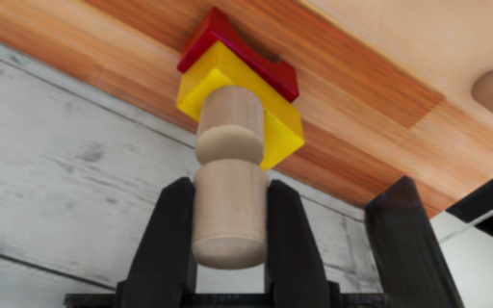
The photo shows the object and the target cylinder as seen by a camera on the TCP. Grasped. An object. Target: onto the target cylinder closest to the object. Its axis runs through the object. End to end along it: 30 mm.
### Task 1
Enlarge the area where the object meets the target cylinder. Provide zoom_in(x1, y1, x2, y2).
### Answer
zoom_in(90, 60, 330, 300)
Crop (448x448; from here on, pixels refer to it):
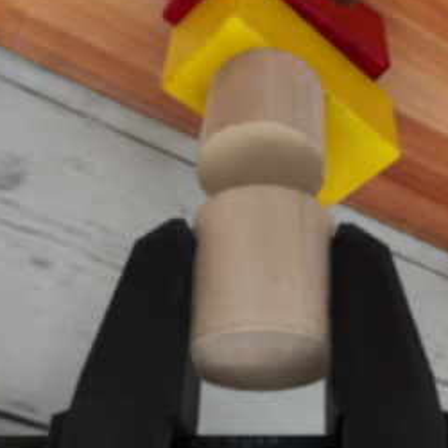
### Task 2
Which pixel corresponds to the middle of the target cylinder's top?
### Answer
[260, 173]
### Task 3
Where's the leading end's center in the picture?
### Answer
[263, 224]
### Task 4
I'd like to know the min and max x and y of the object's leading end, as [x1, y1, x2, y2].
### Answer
[192, 183, 333, 260]
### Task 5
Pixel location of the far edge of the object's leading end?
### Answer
[259, 260]
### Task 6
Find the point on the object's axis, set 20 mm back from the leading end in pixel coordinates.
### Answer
[262, 313]
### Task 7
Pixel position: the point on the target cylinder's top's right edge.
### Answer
[325, 178]
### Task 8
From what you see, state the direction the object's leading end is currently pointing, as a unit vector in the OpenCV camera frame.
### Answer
[-0.01, -0.80, 0.61]
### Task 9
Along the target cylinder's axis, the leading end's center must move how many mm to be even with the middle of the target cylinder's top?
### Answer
13.0 mm
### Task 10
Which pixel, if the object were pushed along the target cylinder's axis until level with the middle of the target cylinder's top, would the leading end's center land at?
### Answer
[265, 182]
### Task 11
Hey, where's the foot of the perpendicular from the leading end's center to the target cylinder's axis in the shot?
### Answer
[257, 215]
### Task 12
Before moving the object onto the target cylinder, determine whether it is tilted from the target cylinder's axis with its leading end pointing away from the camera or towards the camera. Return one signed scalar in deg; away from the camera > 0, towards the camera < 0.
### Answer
-11
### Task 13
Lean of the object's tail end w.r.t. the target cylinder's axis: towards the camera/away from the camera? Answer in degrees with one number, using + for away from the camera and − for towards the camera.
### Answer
11
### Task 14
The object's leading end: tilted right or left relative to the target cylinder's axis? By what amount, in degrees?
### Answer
2 degrees left
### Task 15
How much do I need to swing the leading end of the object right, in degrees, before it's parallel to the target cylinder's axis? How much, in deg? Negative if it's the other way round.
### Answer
2
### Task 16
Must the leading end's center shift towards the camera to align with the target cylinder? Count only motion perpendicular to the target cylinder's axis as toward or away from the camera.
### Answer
Yes
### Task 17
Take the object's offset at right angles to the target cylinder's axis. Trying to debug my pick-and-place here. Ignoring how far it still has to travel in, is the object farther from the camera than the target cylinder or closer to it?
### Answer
Farther
